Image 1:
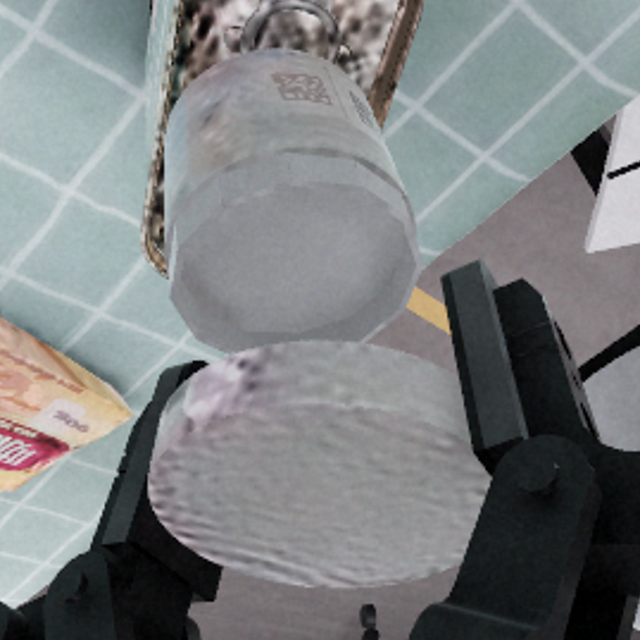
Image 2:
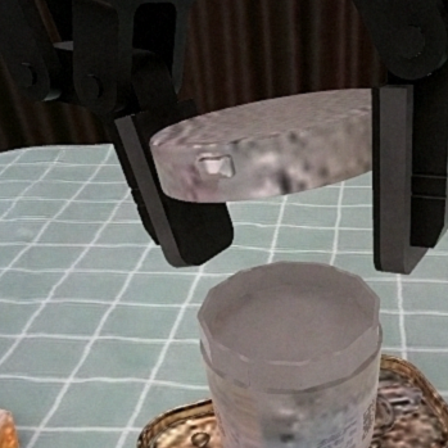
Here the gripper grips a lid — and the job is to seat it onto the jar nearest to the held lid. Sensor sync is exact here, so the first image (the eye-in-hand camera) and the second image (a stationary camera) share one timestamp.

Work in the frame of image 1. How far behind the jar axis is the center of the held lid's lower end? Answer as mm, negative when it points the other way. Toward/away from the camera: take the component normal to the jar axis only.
-0.5
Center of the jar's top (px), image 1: [298, 281]
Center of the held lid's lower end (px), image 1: [330, 450]
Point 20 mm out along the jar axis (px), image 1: [314, 361]
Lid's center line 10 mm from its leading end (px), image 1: [327, 506]
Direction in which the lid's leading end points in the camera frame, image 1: [0.04, -0.74, 0.68]
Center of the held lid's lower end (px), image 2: [282, 163]
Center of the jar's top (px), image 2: [289, 307]
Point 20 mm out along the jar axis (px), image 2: [285, 239]
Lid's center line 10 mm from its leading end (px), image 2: [273, 118]
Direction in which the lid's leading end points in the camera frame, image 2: [0.16, 0.86, 0.48]
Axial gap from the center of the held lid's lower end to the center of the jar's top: 39.0 mm
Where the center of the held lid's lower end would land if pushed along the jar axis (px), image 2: [290, 305]
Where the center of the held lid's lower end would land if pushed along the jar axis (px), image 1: [296, 280]

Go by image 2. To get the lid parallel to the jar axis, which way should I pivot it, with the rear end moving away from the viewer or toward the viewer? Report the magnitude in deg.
Toward, 9 degrees

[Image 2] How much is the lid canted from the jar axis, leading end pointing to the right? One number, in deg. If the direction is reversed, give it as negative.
7

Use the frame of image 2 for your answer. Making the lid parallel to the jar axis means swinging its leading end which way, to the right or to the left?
Left
